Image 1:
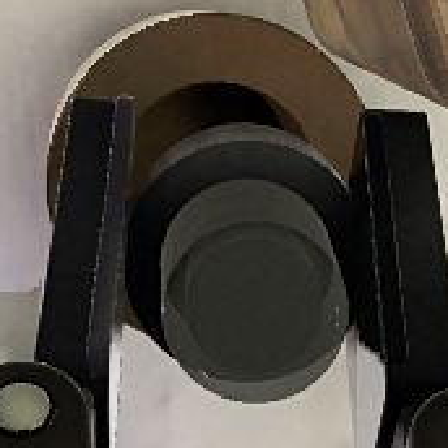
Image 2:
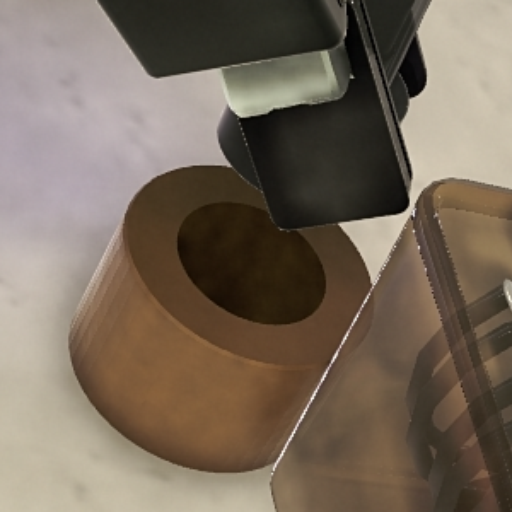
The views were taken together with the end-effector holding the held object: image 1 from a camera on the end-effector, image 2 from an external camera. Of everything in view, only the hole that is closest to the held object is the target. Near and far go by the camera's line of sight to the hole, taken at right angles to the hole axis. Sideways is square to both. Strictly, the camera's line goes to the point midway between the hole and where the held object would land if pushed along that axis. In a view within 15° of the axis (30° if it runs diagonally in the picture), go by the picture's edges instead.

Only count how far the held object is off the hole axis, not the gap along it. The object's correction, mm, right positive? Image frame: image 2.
2.7 mm
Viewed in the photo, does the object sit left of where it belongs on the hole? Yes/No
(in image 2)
Yes
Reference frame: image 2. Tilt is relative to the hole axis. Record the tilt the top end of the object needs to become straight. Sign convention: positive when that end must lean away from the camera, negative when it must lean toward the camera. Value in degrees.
-5°
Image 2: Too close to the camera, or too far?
Too close.
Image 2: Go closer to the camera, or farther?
Farther.
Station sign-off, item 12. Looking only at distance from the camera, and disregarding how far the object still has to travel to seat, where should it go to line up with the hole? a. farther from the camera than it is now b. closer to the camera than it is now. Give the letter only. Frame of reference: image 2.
a
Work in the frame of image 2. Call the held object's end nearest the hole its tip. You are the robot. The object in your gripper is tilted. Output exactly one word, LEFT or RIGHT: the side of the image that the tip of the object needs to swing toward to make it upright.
LEFT
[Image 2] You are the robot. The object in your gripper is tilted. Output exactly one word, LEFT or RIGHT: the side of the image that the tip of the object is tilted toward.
RIGHT
